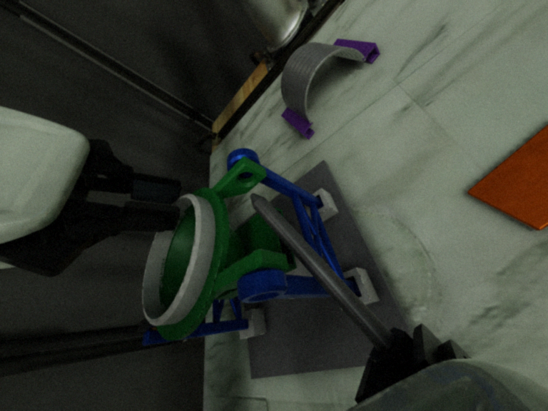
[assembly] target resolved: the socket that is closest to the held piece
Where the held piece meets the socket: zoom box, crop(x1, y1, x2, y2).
crop(210, 130, 310, 230)
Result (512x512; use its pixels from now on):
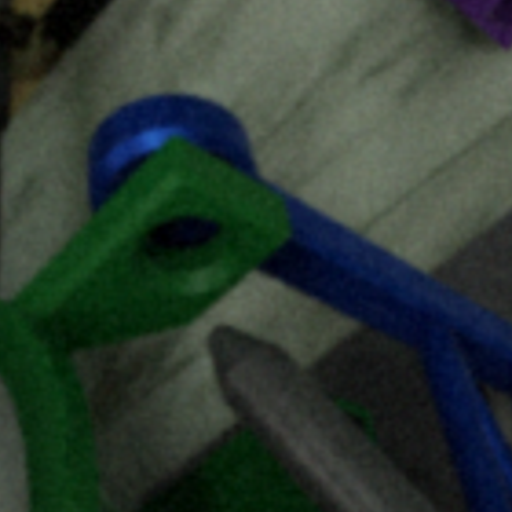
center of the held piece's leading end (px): (216, 333)
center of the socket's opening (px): (188, 256)
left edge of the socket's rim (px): (136, 263)
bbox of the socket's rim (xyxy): [136, 219, 239, 290]
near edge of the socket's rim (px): (182, 219)
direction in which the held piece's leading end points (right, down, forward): [-0.64, -0.68, 0.37]
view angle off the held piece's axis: 61°
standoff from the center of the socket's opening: 12.1 mm
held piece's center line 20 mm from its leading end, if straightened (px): (234, 440)
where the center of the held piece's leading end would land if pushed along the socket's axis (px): (206, 275)
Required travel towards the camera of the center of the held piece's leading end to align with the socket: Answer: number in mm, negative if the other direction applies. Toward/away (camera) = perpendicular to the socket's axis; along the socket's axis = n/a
+5.1
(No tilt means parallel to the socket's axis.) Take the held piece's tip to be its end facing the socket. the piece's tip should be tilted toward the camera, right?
no
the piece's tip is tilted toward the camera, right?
yes
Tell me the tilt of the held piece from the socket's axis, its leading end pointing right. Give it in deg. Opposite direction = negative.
-28
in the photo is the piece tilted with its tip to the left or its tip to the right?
left
